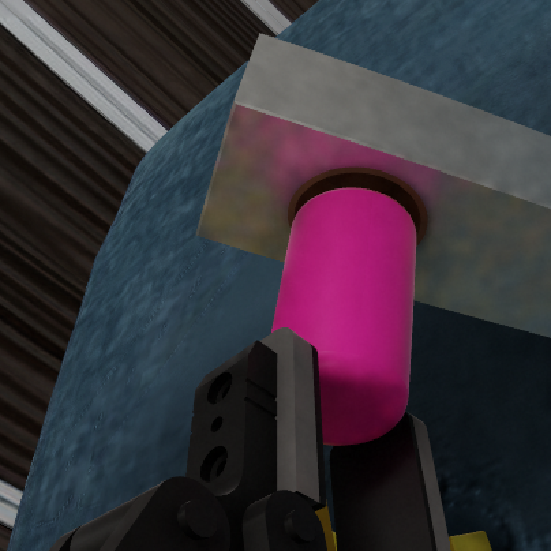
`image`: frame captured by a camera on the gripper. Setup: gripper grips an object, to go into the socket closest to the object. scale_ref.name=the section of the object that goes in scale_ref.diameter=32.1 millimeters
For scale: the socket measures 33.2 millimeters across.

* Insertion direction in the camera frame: [0.09, -0.66, 0.75]
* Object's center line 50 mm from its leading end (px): (343, 399)
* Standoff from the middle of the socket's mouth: 7.6 mm
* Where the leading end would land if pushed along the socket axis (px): (355, 215)
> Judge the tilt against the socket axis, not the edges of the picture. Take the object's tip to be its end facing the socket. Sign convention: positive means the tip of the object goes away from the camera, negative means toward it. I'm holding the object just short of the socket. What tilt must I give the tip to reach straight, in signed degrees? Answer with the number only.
-4
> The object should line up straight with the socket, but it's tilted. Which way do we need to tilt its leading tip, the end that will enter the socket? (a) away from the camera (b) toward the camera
b
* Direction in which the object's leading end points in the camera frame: [0.06, -0.60, 0.80]
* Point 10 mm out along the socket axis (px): (354, 248)
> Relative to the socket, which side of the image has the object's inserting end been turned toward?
Left
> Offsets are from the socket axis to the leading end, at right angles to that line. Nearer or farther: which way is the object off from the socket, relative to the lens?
Nearer
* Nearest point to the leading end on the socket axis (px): (355, 241)
